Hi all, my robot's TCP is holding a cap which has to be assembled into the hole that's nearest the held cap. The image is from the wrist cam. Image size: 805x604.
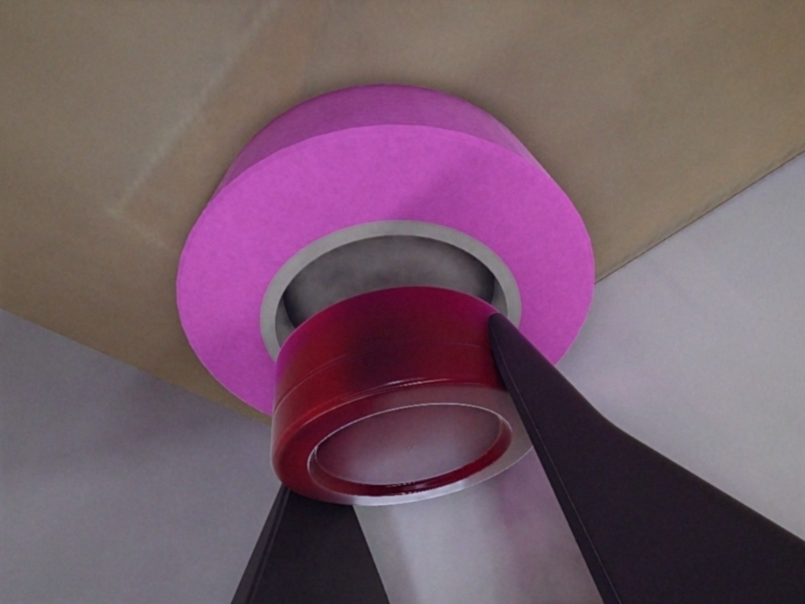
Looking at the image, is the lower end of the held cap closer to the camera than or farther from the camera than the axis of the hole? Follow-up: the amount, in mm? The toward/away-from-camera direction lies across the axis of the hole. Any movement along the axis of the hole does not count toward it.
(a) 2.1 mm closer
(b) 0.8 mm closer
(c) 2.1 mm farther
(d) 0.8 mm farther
c
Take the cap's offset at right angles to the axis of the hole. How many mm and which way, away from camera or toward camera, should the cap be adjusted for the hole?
2.1 mm toward the camera.
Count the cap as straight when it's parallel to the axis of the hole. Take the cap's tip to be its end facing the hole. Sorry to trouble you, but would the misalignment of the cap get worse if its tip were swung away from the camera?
No
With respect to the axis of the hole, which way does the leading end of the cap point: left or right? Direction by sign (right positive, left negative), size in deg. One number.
-3.4
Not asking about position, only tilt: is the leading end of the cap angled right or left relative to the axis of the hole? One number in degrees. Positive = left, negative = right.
3.4
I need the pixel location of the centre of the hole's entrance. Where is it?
(393, 333)
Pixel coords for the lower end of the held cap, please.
(398, 370)
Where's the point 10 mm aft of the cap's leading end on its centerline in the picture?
(406, 418)
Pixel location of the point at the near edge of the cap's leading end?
(391, 285)
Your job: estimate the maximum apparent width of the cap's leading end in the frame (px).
240
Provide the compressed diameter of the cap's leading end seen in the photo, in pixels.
140
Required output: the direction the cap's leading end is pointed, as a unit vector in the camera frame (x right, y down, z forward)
[-0.15, -0.71, 0.69]
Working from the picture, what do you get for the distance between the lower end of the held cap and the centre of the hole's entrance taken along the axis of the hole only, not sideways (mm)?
7.8
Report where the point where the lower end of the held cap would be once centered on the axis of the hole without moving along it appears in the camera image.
(396, 363)
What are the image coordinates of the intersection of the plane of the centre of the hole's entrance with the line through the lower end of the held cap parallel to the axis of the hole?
(395, 340)
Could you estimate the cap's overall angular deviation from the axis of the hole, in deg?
5.8
